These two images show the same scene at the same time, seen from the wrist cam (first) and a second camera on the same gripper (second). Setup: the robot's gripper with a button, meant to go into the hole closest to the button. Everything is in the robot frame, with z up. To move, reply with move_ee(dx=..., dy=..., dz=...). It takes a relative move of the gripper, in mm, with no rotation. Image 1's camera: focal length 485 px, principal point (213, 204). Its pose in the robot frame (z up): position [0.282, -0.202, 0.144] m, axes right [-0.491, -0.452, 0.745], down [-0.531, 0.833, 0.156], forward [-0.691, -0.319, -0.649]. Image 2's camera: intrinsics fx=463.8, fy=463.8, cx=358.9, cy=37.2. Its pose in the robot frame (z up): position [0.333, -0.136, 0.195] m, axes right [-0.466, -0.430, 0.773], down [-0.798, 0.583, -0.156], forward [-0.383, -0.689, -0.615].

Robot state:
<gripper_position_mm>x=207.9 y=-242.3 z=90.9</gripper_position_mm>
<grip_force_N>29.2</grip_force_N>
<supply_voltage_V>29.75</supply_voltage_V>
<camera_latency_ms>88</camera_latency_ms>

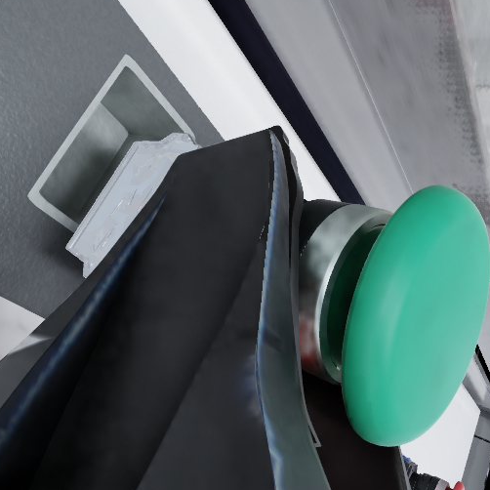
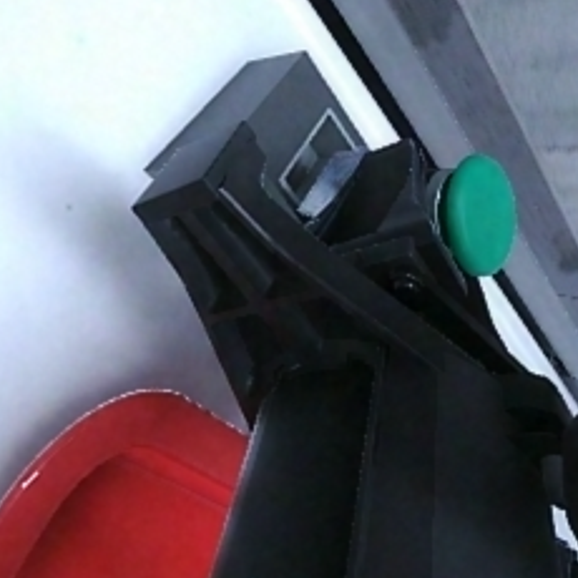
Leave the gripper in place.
move_ee(dx=0.0, dy=0.0, dz=0.0)
